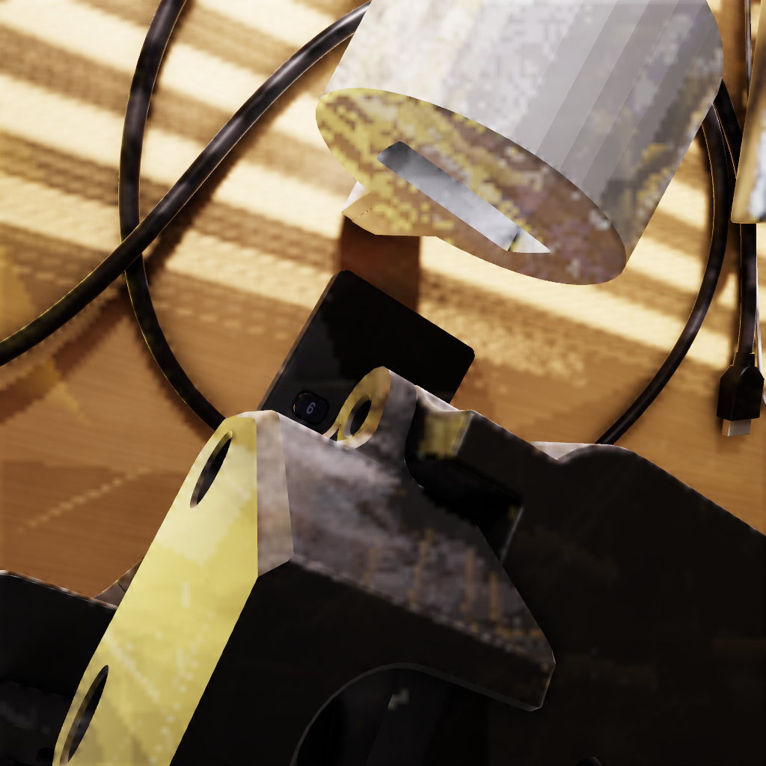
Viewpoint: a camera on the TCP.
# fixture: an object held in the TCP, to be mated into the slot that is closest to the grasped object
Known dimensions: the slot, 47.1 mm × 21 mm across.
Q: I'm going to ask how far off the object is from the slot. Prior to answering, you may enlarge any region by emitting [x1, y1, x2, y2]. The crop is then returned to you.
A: [310, 80, 670, 440]
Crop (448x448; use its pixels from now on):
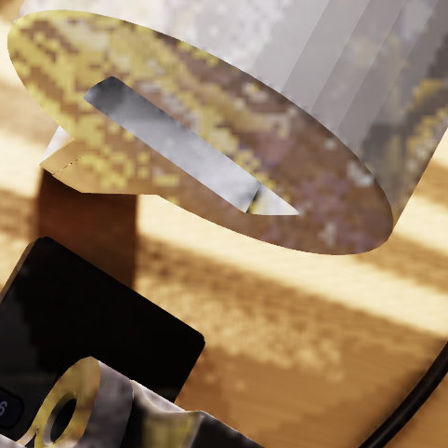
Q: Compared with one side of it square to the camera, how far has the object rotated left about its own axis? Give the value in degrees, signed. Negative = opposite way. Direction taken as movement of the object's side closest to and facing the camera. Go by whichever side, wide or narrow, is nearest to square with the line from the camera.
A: -15
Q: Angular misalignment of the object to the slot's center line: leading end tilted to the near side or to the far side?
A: far side
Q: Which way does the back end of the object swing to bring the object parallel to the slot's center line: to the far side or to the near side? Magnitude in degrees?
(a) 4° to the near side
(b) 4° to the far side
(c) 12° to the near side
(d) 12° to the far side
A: b
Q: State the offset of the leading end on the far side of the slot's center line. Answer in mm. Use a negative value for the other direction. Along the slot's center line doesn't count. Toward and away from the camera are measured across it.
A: +17.2
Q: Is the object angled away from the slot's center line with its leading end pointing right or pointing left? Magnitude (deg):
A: 1° right
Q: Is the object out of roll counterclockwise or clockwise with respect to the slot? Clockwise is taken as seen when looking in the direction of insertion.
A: counterclockwise
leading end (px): x=117, y=287
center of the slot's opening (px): x=190, y=154
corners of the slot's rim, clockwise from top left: x=76, y=94, x=114, y=74, x=305, y=214, x=248, y=216
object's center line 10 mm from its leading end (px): x=95, y=326
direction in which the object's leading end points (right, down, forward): [0.48, -0.87, 0.07]
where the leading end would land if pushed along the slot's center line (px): x=177, y=175
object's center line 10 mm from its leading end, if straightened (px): x=96, y=327
